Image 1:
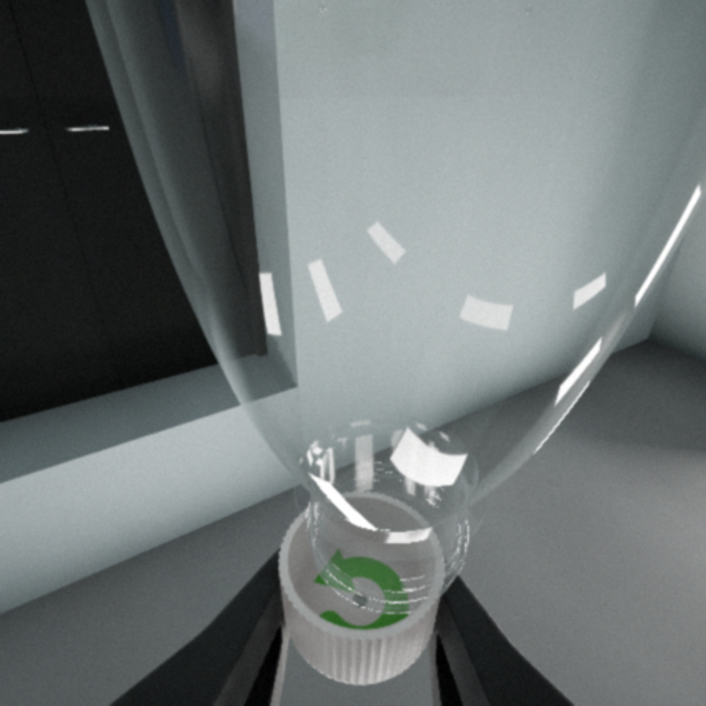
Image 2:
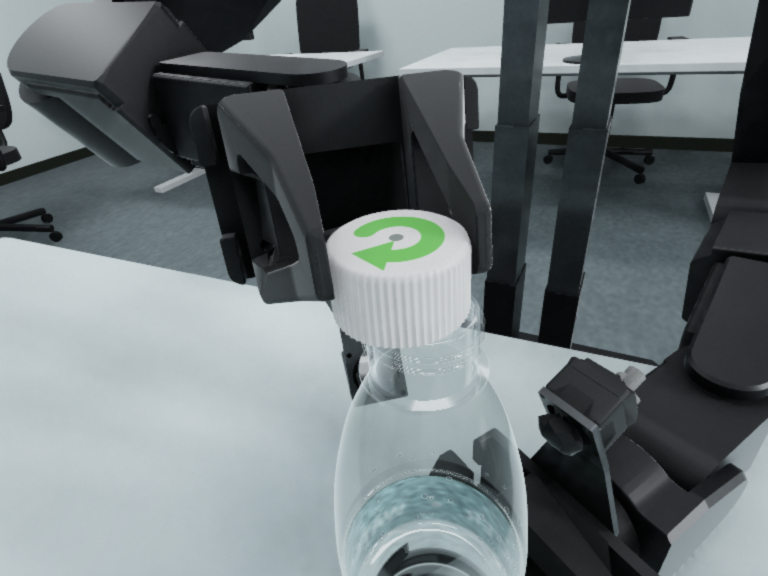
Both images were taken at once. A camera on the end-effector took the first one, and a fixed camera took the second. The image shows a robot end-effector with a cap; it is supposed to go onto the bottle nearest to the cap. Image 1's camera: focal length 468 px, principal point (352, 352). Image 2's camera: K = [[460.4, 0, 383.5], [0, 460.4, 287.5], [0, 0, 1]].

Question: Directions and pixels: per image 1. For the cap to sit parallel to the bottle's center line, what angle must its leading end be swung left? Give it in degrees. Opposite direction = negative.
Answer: 0.9
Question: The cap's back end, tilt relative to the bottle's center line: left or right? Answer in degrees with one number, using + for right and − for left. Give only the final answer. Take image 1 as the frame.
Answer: -0.9
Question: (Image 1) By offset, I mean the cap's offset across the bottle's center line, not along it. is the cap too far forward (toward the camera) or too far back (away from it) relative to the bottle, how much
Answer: too far forward, 0.9 mm
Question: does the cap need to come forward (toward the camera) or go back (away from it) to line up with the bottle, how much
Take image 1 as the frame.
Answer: back, 0.9 mm
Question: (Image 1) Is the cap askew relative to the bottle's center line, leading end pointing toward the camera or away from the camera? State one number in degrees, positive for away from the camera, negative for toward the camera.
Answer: -1.2
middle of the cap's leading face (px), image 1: (361, 554)
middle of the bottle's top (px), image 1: (385, 544)
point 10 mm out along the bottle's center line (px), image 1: (383, 577)
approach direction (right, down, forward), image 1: [0.00, -0.87, -0.50]
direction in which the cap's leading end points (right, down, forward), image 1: [0.02, -0.85, -0.52]
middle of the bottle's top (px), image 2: (421, 308)
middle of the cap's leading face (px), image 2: (401, 303)
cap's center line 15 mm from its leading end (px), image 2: (396, 246)
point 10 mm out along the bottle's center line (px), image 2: (419, 271)
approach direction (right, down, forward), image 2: [0.07, 0.84, 0.53]
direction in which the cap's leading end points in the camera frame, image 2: [0.08, 0.83, 0.55]
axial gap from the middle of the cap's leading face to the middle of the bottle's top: 2.0 mm
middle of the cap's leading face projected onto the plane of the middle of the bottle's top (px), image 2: (401, 310)
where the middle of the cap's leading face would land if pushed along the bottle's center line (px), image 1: (361, 547)
